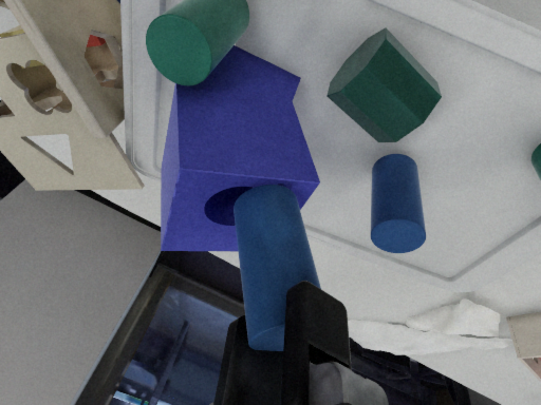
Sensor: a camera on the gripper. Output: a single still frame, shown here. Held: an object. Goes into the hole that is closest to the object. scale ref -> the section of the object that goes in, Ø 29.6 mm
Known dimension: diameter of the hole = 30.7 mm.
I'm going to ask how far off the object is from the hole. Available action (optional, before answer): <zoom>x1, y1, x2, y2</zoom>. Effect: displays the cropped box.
<zoom>160, 130, 390, 360</zoom>
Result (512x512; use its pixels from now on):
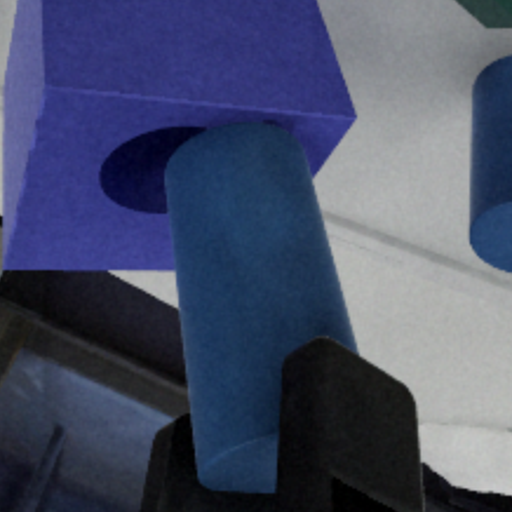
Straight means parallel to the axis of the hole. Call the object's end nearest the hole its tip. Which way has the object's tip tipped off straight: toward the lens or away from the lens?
Away from the lens, by 3°.
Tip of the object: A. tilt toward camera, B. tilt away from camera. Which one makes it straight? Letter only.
A
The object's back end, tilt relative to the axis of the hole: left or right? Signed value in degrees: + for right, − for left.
-1
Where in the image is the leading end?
(235, 168)
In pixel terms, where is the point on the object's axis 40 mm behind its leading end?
(270, 347)
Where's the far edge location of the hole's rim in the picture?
(184, 211)
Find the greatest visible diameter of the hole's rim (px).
149 px
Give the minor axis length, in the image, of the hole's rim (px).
85 px
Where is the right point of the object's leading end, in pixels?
(305, 156)
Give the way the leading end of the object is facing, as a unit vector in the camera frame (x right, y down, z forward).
[-0.16, -0.77, 0.62]
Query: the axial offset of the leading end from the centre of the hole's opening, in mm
1.6 mm
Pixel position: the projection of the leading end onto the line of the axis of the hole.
(175, 179)
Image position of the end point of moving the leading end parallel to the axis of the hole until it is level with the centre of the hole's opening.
(234, 162)
